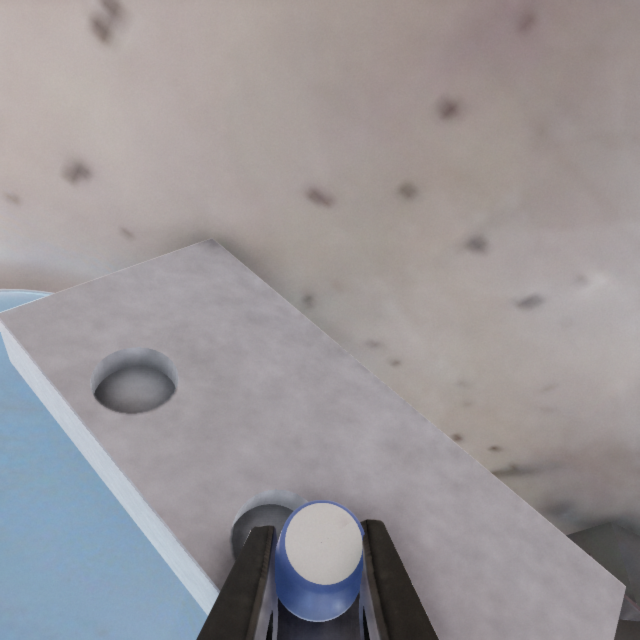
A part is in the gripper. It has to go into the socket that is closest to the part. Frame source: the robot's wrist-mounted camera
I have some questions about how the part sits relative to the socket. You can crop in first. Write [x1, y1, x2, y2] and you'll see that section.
[190, 380, 450, 640]
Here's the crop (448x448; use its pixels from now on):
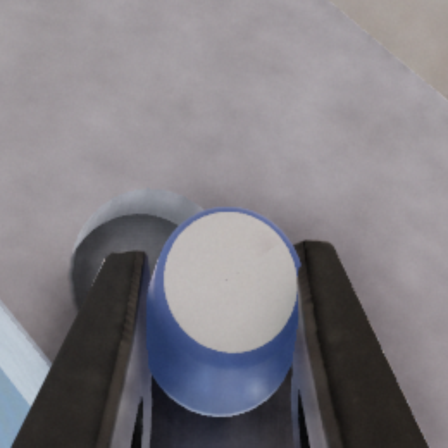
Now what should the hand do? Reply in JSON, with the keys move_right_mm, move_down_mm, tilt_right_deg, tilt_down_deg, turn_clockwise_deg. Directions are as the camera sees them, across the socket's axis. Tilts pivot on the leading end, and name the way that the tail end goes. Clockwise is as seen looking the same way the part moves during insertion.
{"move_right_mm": -7.0, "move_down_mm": -9.0, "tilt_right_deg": 10, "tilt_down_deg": 1, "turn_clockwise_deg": 0}
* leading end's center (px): [218, 324]
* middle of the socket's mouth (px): [154, 270]
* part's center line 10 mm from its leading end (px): [226, 295]
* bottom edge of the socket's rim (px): [148, 365]
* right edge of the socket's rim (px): [234, 278]
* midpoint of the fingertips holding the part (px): [220, 274]
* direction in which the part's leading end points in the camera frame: [-0.09, 0.72, 0.69]
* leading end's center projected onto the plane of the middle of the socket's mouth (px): [200, 346]
